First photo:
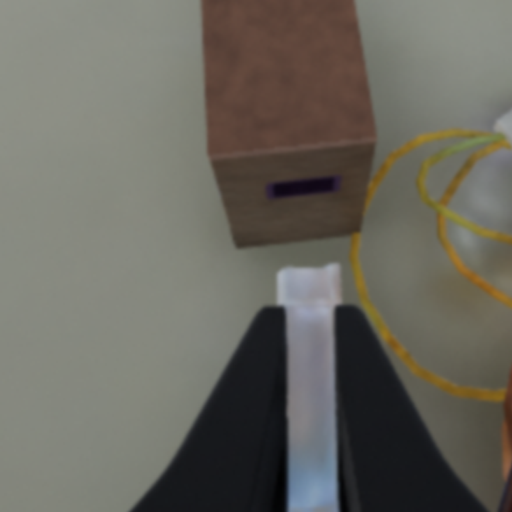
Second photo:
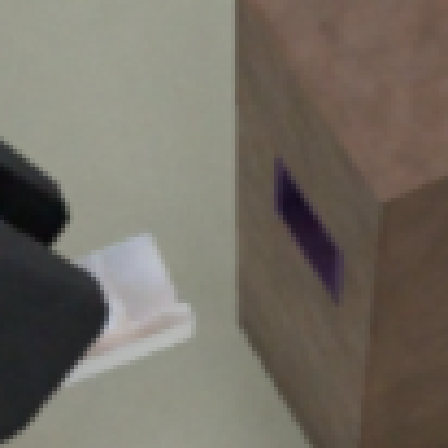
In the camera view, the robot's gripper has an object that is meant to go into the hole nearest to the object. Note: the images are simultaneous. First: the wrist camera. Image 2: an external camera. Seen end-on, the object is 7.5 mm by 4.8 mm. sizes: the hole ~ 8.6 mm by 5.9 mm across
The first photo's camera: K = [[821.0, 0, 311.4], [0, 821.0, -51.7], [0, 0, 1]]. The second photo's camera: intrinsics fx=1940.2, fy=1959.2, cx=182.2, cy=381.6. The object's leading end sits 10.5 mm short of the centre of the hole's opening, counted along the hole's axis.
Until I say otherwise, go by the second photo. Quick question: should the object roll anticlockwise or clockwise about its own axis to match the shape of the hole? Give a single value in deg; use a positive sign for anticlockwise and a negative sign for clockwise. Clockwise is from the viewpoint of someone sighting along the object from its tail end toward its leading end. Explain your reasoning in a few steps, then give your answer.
Across its leading end, its midline runs from (157, 235) to (194, 328)
Matched to the hole, that would run from (157, 241) to (194, 322)
So it's rolled about 16° clockwise
So: +16

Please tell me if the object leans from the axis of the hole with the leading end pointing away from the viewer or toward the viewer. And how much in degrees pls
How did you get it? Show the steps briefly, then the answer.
Leading end at (175, 281)
10 mm back along its center line: (46, 330)
If it were straight, that would be at (50, 335)
The difference has a component of 2.4 px away from the viewer
At about 2.14 px/mm, that's 2.4 / 2.14 = 1.1 mm
Its tail end leans asin(1.1 / 10) = 6° that way, so its leading end points toward the viewer
So: toward, 6°

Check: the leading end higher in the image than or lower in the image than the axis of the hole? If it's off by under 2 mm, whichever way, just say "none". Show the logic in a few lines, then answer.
Leading end at (175, 281), hole at (307, 230)
Gap along the axis ≈ 10.5 mm
Pushed straight in, it lands at (304, 227)
Its miss has a component of 4.4 px toward the top of the picture
Scale that way ≈ 13.73 px/mm
Offset = 4.4 / 13.73 = 0.3 mm
So: none

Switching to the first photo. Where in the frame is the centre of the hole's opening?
(303, 187)

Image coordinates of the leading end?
(308, 265)

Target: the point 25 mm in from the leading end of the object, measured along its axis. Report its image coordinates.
(311, 488)

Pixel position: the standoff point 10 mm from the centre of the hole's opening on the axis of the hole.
(311, 260)

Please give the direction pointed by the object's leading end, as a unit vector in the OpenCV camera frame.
[-0.02, -0.87, 0.50]

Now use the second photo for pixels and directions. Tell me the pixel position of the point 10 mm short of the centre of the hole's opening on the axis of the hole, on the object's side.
(185, 282)

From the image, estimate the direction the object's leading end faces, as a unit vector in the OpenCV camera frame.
[0.93, -0.35, 0.10]

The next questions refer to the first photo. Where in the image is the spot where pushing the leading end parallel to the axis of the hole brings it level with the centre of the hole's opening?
(300, 188)

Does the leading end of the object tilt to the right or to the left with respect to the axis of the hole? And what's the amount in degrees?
right, 5°

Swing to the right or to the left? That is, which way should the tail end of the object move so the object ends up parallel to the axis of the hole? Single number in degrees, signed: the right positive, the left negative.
+5
